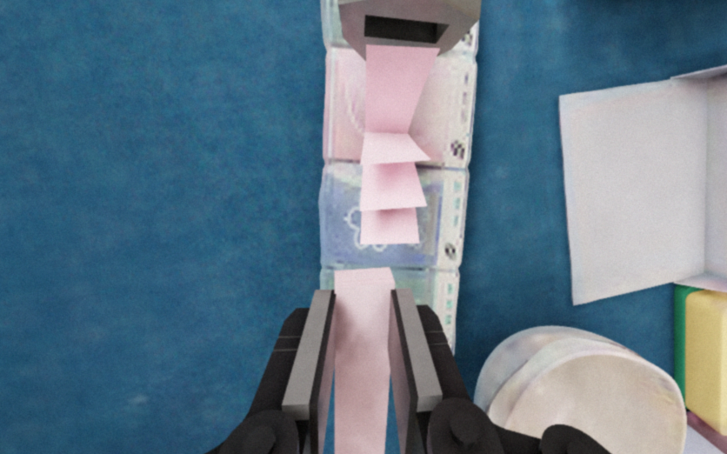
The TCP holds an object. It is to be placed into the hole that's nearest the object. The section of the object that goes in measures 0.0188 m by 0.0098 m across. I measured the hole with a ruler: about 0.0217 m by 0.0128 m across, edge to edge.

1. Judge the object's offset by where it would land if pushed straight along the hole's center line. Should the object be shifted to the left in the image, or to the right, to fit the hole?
It should be shifted to the right.
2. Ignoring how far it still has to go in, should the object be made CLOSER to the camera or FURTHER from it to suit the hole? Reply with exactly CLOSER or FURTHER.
CLOSER
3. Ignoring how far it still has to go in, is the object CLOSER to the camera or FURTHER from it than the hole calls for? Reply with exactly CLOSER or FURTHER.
FURTHER
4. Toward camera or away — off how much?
5 mm away from the camera.
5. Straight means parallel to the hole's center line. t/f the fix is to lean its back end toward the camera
true
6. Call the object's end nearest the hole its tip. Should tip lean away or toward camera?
away
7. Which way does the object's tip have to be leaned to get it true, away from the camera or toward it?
Away
